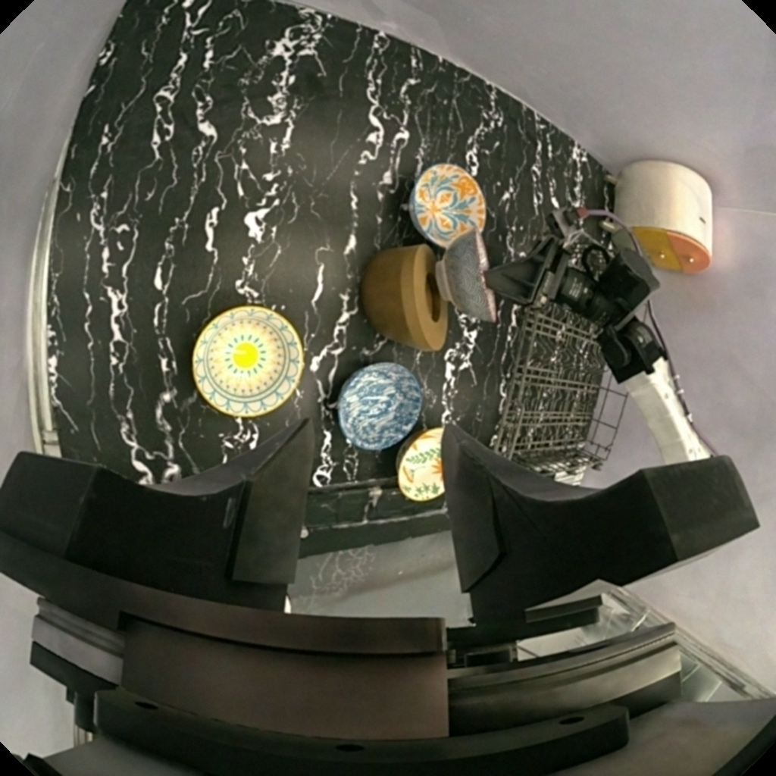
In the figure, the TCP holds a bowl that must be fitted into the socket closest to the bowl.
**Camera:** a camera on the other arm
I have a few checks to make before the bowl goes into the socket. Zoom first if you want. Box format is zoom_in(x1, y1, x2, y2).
zoom_in(390, 220, 520, 350)
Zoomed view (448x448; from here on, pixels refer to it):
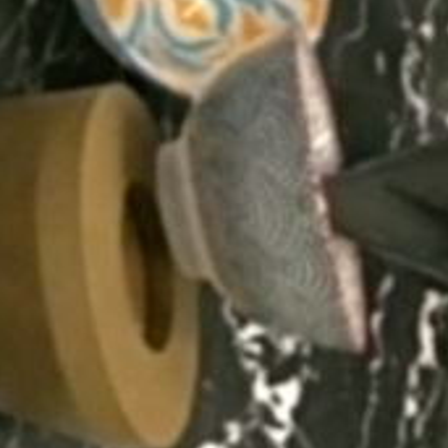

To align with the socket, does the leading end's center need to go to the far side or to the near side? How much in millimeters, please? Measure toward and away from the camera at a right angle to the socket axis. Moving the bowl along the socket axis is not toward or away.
Can't tell exactly from this view: somewhere between 13.0 mm to the near side and 1.0 mm to the far side. A closer look or another angle would help.

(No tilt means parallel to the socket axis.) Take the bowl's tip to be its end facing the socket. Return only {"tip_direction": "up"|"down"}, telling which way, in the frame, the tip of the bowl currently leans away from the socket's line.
{"tip_direction": "down"}

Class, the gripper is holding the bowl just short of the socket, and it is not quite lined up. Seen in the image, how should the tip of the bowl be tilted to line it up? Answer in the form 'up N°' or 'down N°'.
up 3°

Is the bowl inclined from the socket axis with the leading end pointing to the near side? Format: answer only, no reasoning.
yes

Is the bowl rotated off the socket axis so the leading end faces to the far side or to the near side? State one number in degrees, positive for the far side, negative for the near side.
-3
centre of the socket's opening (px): (148, 265)
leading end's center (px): (175, 211)
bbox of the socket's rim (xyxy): [119, 177, 174, 353]
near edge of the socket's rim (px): (122, 270)
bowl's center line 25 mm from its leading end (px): (243, 199)
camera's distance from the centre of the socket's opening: 44.7 cm
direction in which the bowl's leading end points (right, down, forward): [-0.92, 0.10, 0.38]
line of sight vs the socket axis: 74°
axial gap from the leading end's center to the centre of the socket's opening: 9.9 mm
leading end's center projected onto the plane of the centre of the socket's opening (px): (149, 215)
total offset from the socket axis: 20.5 mm
